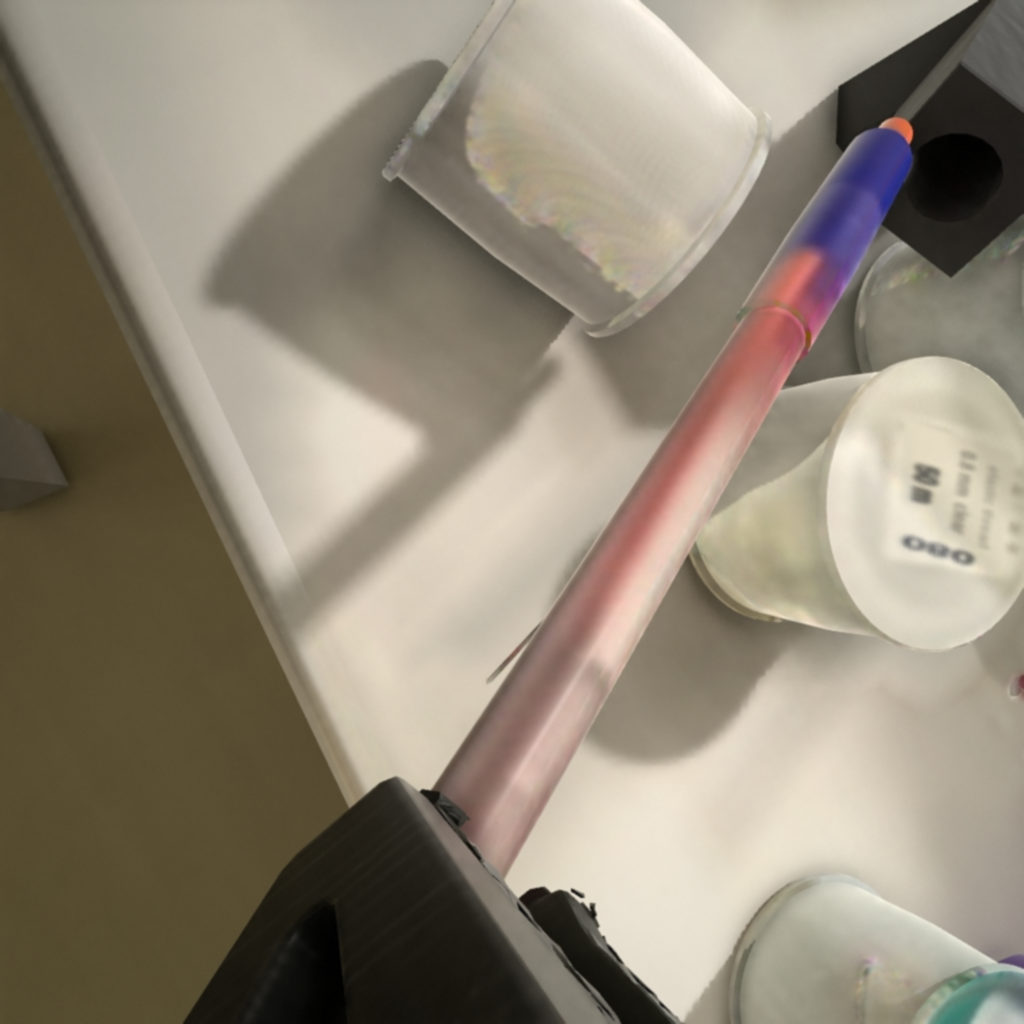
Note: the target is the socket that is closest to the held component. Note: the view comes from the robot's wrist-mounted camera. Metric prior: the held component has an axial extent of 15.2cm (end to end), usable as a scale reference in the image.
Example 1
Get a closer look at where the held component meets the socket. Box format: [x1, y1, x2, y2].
[714, 0, 1024, 310]
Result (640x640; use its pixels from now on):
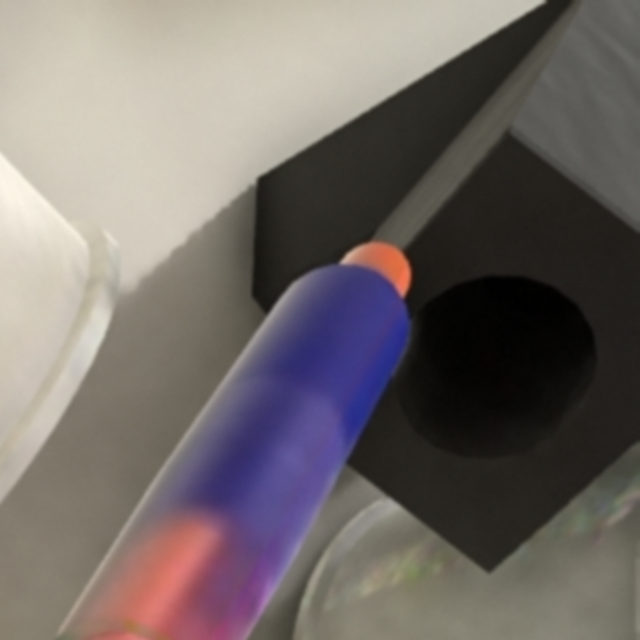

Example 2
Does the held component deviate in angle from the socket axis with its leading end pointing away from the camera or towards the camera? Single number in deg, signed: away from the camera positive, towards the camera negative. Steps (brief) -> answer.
Leading end at [377, 271]
50 mm back along its center line: [187, 582]
If it were straight, that would be at [181, 587]
The difference has a component of 6.8 px towards the camera
At about 14.18 px/mm, that's 6.8 / 14.18 = 0.5 mm
Its rear end leans asin(0.5 / 50) = 1° that way, so its leading end points away from the camera
Answer: 1

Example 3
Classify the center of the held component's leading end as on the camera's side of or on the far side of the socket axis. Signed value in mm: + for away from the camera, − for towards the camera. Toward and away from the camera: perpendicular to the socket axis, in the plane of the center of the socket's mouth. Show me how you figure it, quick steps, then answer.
Leading end at [377, 271], socket at [490, 370]
Gap along the axis ≈ 9.2 mm
Pushed straight in, it lands at [404, 226]
Its miss has a component of 102.9 px towards the camera
Scale that way ≈ 12.75 px/mm
Offset = 102.9 / 12.75 = 8.1 mm
Answer: -8.1

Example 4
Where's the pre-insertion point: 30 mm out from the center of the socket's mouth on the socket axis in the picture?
[406, 543]

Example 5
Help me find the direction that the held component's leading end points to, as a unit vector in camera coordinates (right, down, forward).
[0.49, -0.65, 0.58]

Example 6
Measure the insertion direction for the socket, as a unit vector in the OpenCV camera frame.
[0.50, -0.65, 0.57]

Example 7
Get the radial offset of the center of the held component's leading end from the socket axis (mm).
14.2

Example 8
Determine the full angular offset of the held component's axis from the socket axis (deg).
1
